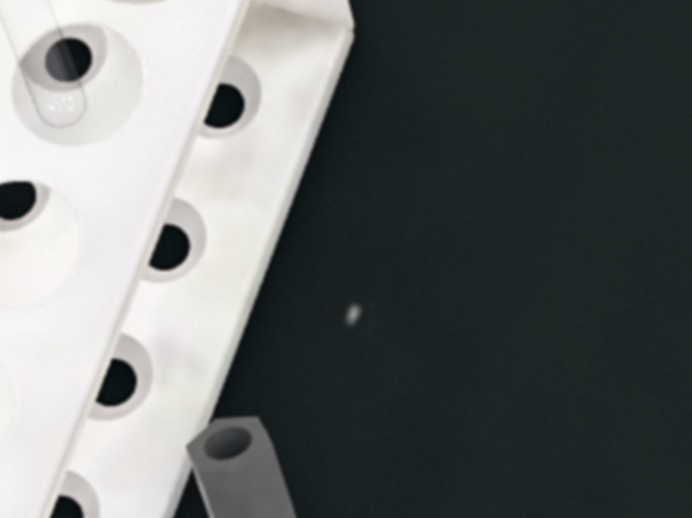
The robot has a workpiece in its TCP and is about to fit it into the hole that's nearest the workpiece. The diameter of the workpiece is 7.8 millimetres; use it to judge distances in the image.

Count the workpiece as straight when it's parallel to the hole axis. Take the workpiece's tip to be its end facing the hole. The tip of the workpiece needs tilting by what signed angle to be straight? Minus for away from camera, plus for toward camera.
+5.8°

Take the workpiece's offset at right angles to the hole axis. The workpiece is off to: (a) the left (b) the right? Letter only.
a
